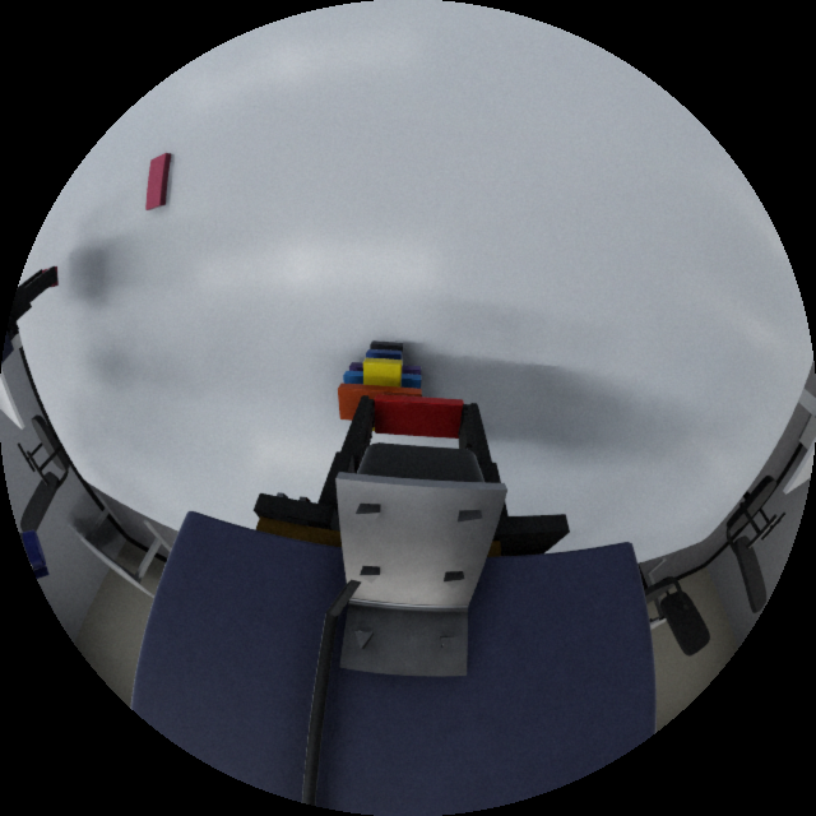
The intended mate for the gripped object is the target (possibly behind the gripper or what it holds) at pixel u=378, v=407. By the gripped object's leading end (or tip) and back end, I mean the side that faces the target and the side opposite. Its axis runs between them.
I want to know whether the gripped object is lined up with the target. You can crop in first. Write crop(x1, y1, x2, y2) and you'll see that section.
crop(270, 260, 560, 550)
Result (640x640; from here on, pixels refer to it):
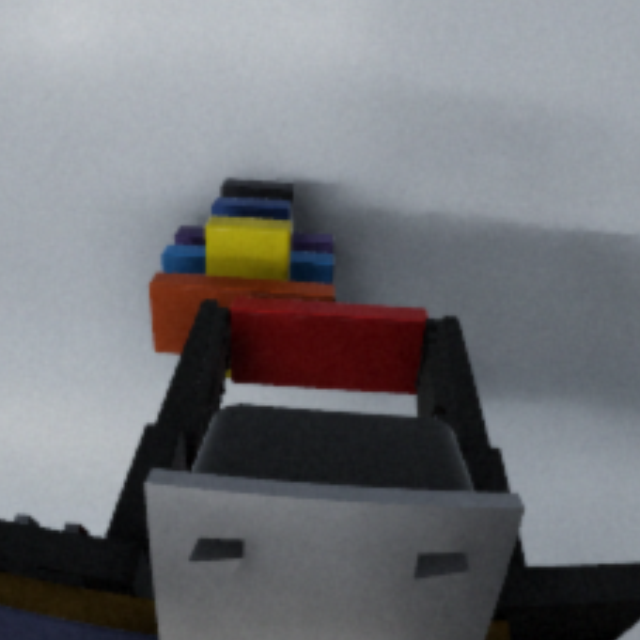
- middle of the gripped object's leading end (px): (328, 338)
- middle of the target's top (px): (239, 327)
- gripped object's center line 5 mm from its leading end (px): (327, 350)
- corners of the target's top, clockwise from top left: (146, 282), (336, 296), (329, 369), (152, 354)
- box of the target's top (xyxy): [146, 282, 336, 369]
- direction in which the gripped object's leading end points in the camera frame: [0.06, -0.51, 0.86]
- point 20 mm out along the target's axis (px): (226, 378)
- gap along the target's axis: 3.0 mm
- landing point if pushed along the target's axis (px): (328, 331)
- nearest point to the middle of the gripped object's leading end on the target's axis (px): (237, 333)
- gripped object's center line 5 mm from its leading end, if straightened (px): (327, 350)
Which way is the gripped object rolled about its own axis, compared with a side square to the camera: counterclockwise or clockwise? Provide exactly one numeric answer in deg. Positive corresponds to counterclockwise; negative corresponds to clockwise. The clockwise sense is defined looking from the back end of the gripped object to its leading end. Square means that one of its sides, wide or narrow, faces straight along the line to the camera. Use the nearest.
-1
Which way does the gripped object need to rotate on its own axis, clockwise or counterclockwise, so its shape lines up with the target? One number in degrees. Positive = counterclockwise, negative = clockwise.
-1
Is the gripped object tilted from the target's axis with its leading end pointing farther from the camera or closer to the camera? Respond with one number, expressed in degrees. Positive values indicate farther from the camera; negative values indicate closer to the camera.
+1
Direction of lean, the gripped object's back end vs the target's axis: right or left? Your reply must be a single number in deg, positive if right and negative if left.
0
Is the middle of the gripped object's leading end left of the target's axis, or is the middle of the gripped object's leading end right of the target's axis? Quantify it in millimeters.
right, 20.4 mm
